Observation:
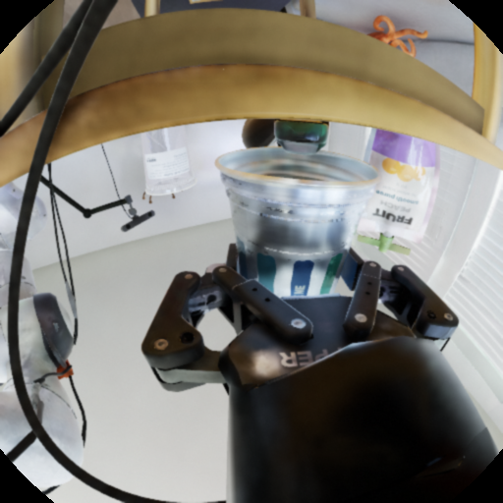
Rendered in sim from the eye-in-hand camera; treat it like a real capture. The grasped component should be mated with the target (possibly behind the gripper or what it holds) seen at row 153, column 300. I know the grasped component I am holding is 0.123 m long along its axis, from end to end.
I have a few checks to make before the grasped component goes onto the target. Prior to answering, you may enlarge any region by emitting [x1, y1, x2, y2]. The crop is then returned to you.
[160, 100, 410, 350]
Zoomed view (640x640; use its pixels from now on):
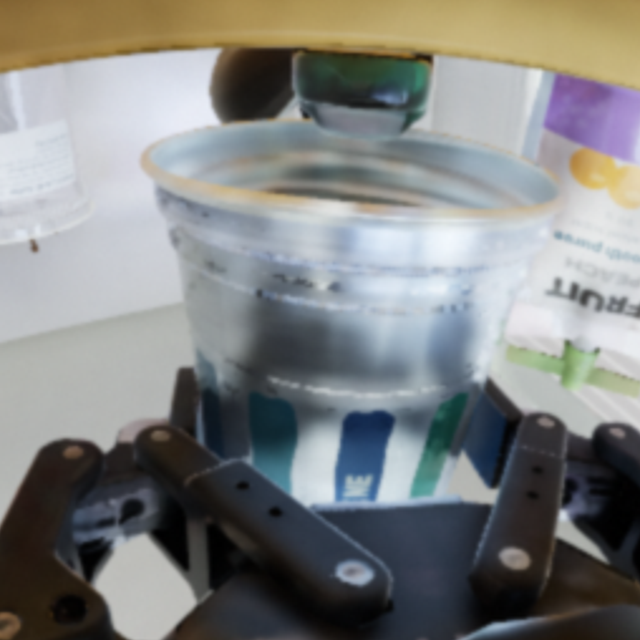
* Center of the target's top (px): (360, 136)
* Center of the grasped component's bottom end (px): (356, 147)
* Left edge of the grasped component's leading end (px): (152, 140)
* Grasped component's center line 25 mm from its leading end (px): (349, 248)
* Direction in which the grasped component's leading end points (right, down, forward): [-0.01, -0.82, -0.58]
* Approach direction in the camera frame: [-0.03, -0.80, -0.59]
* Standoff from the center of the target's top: 2 mm
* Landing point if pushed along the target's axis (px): (357, 138)
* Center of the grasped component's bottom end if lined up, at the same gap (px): (359, 145)

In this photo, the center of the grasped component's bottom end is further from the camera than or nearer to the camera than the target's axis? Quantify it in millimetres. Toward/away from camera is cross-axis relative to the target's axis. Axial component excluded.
Unclear from this view: somewhere between 14 mm nearer and 0 mm. I'd look again from closer, or from another side.

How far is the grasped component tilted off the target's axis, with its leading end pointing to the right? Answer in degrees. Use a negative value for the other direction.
1

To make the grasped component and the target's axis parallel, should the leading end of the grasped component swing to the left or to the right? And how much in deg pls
Left, 1°

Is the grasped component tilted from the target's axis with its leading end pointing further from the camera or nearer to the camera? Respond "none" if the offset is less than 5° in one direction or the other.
none
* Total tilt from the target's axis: 2°
